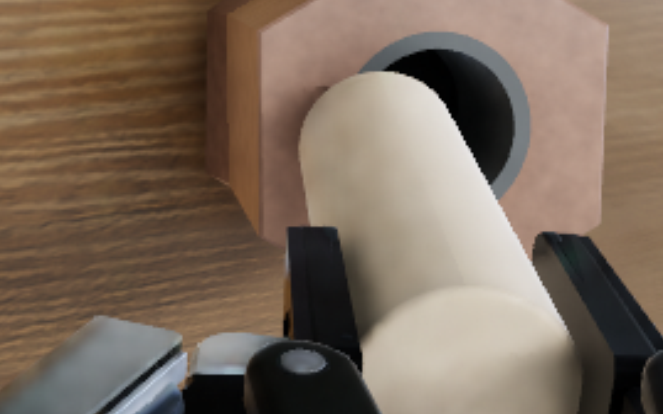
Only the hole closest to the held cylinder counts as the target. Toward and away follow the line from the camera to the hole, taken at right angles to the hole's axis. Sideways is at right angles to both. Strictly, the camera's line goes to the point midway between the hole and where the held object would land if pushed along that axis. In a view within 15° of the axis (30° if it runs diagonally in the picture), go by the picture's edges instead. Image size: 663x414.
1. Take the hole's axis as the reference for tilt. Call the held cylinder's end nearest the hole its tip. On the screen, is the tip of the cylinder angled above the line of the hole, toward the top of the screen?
Yes
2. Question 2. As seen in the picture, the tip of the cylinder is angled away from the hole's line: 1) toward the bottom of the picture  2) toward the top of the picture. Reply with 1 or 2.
2
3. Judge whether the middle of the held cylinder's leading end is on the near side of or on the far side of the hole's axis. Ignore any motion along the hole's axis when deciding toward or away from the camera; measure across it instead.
near side
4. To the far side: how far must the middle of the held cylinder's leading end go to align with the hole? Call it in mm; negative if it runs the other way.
+9.7
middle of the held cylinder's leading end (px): [376, 145]
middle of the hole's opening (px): [435, 131]
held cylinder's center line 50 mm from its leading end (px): [414, 257]
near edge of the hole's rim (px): [367, 89]
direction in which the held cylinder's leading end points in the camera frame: [-0.02, -0.35, 0.94]
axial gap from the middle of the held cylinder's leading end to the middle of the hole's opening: 4.3 mm
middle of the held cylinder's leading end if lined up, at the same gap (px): [441, 134]
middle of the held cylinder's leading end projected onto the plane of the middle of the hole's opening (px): [371, 141]
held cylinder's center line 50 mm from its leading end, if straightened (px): [452, 198]
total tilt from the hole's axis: 12 deg
